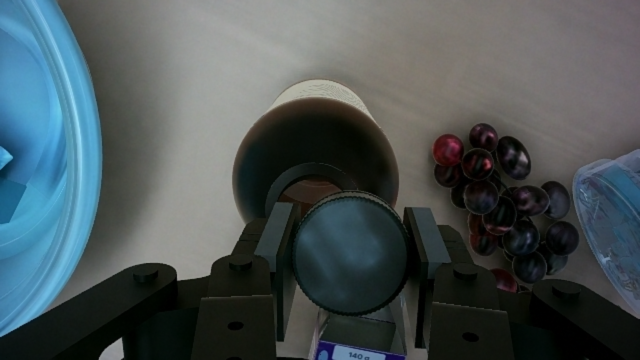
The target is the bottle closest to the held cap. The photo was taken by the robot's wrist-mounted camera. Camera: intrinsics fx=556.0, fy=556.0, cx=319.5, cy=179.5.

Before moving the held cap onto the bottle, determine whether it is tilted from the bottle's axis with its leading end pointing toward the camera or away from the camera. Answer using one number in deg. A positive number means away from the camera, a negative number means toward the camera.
+12
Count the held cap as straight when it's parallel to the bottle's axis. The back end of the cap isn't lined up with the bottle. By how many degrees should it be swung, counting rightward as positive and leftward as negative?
+2°
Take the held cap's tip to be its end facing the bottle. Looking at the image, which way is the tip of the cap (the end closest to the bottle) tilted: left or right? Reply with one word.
right
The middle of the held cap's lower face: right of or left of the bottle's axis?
Right
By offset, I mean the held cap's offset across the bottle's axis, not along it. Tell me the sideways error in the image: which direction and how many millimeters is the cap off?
Right, 11 mm
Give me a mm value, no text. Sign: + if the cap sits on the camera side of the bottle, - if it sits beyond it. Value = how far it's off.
-1
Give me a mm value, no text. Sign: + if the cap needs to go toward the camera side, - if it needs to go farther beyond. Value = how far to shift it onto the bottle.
1
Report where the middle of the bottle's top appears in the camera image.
[313, 210]
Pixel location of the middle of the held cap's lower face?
[351, 245]
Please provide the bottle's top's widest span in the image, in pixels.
98 px
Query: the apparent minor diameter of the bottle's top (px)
92 px
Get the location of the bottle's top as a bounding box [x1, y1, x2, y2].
[265, 163, 362, 255]
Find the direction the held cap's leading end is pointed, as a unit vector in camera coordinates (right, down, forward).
[0.06, -0.04, 1.00]
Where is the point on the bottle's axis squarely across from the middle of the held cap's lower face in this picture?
[311, 245]
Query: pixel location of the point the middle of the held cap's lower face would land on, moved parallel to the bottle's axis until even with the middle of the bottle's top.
[346, 211]
